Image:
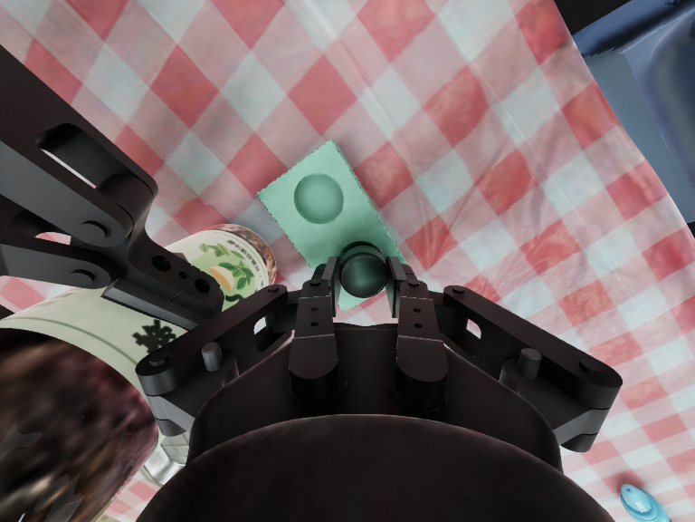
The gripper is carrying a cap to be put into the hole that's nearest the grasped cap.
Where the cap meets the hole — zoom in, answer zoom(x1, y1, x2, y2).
zoom(320, 200, 420, 300)
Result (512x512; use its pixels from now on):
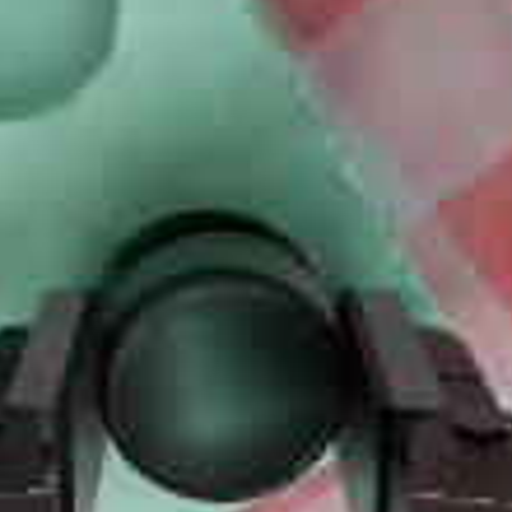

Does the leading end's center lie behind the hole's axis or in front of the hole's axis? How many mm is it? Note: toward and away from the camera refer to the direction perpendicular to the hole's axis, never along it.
Behind, 1.9 mm

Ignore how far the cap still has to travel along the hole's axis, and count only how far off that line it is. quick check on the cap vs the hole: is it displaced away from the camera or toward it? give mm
away from the camera, 1.9 mm

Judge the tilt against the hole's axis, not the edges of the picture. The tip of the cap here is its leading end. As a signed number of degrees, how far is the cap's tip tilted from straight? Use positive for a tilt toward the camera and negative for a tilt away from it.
-5°

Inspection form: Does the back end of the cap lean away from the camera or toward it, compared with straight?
The back end leans 5° toward the camera.

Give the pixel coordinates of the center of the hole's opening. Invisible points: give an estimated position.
[207, 322]

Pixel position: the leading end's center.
[220, 344]

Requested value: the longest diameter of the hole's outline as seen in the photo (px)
236 px

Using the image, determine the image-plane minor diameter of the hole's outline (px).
216 px

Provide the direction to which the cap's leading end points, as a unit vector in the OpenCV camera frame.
[0.05, -0.30, 0.95]

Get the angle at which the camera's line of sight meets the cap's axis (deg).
19 degrees

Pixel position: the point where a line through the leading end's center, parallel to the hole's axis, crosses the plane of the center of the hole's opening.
[220, 335]
